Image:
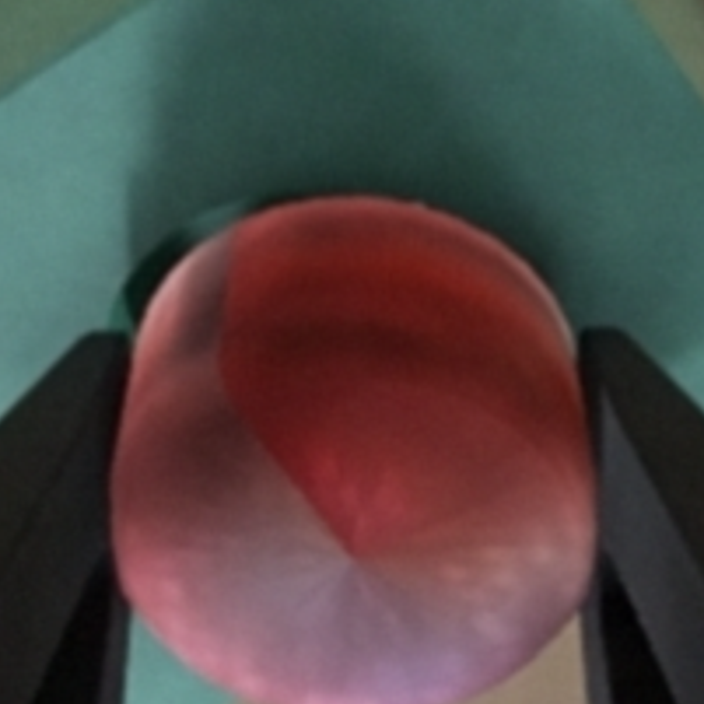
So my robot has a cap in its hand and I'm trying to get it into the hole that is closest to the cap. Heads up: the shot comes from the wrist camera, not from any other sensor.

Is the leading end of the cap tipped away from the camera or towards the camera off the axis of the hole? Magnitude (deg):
4 deg away
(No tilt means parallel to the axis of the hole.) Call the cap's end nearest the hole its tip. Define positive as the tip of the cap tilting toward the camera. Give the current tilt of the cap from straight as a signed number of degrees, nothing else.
-4
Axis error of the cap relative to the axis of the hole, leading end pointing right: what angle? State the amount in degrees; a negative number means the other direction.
0
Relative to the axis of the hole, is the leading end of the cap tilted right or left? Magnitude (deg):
0 deg
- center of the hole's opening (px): [333, 375]
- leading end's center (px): [355, 386]
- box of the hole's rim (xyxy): [104, 187, 563, 537]
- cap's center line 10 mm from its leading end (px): [356, 481]
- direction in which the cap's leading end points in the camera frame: [0.00, -0.47, 0.88]
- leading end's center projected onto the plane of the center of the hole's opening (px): [356, 374]
